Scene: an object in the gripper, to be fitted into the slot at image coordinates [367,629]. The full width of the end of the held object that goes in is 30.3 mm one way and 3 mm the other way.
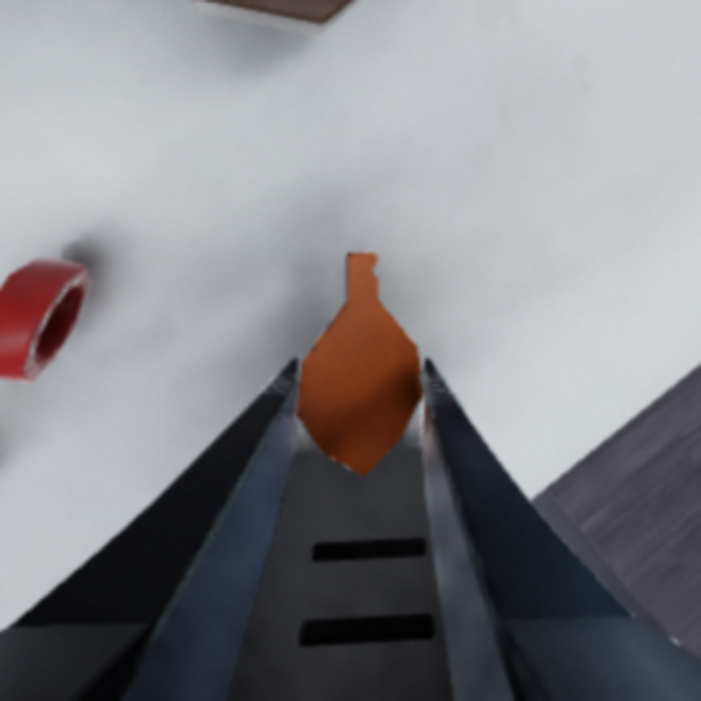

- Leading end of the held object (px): (363, 473)
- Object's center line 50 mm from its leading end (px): (361, 282)
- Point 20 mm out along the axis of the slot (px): (364, 569)
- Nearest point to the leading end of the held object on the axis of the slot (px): (363, 542)
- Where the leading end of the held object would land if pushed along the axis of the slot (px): (366, 552)

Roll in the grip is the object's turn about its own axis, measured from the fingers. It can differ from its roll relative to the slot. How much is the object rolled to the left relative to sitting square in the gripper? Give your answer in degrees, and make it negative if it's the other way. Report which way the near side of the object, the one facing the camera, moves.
-17.6

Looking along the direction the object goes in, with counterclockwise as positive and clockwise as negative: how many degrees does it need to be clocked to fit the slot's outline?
-16.9°

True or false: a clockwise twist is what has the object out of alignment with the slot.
False

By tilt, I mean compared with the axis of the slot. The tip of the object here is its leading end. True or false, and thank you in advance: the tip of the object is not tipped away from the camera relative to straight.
True

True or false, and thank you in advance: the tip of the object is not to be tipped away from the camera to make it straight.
False

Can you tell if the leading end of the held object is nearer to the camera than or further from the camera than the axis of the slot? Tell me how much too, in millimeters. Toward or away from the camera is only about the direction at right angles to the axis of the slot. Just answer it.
Further, 17 mm

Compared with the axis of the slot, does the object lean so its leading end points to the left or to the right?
Left
